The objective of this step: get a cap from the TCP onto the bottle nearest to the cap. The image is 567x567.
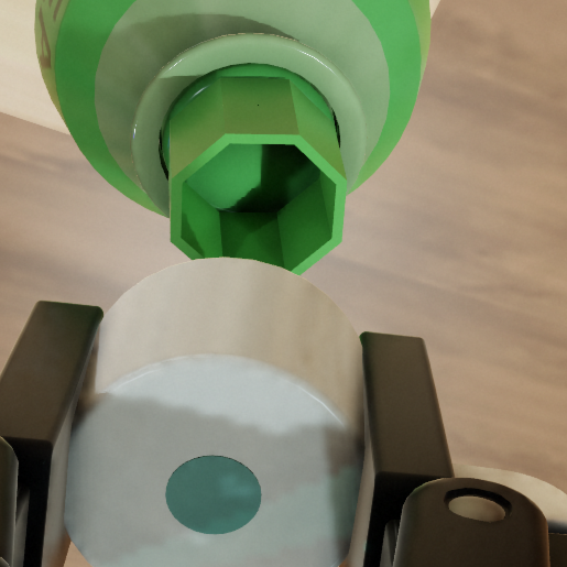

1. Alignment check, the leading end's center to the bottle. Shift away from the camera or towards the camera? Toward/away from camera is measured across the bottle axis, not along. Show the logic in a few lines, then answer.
Leading end at [228, 378], bottle at [258, 211]
Gap along the axis ≈ 41.0 mm
Pushed straight on, it lands at [214, 189]
Its miss has a component of 26.4 px towards the camera
Scale that way ≈ 6.57 px/mm
Offset = 26.4 / 6.57 = 4.0 mm
Answer: away
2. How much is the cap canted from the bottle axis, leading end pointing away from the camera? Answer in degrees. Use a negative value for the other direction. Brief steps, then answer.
If it were straight, the cap would be seen about 37° from end-on
It's seen about 32° from end-on
Its rear end leans 37 - 32 = 5° towards the camera, so its leading end points away from the camera
Answer: 5
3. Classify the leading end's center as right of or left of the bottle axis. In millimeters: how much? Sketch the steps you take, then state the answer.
Leading end at [228, 378], bottle at [258, 211]
Gap along the axis ≈ 41.0 mm
Pushed straight on, it lands at [214, 189]
Its miss has a component of 41.9 px left
Scale that way ≈ 7.65 px/mm
Offset = 41.9 / 7.65 = 5.5 mm
Answer: 5.5 mm left
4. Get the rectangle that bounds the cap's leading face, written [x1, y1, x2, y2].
[86, 253, 368, 493]
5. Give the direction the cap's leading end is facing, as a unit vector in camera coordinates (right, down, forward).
[-0.05, -0.42, 0.91]
